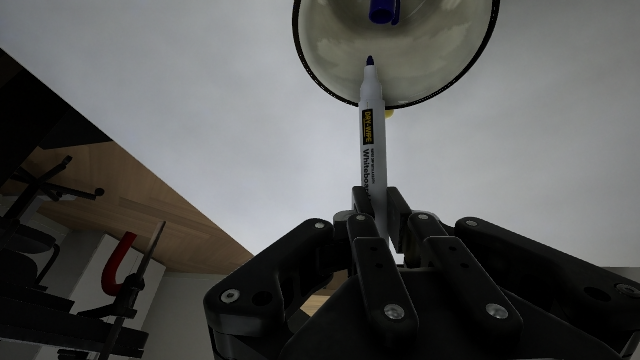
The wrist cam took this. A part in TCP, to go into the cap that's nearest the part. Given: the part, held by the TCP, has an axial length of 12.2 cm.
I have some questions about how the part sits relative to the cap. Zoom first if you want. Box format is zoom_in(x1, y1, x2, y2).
zoom_in(300, 0, 430, 130)
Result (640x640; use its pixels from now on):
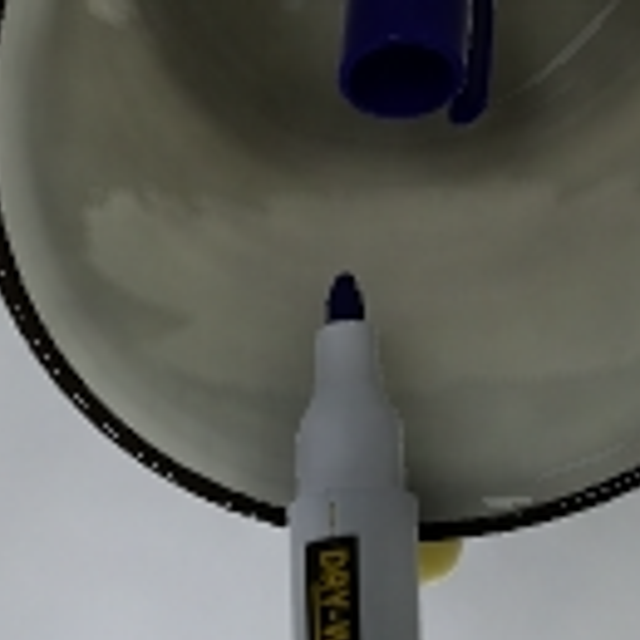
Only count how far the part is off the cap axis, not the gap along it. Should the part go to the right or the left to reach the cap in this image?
The right
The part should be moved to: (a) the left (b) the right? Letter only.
b
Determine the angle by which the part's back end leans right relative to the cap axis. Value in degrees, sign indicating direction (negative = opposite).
7.0
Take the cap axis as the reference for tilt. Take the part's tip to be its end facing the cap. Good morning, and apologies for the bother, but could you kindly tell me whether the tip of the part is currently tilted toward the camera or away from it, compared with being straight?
Toward
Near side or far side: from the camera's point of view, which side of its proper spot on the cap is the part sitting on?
Near side
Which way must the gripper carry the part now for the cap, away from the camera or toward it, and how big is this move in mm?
Away from the camera, 3.2 mm.
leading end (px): [343, 273]
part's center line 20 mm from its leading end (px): [349, 436]
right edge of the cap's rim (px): [455, 81]
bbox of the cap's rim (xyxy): [347, 44, 455, 114]
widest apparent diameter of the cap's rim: 109 px
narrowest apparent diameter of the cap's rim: 70 px
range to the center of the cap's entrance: 20.8 cm
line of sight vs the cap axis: 55.1°
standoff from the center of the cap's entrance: 26.9 mm
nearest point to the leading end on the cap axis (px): [382, 287]
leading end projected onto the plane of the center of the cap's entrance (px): [363, 63]
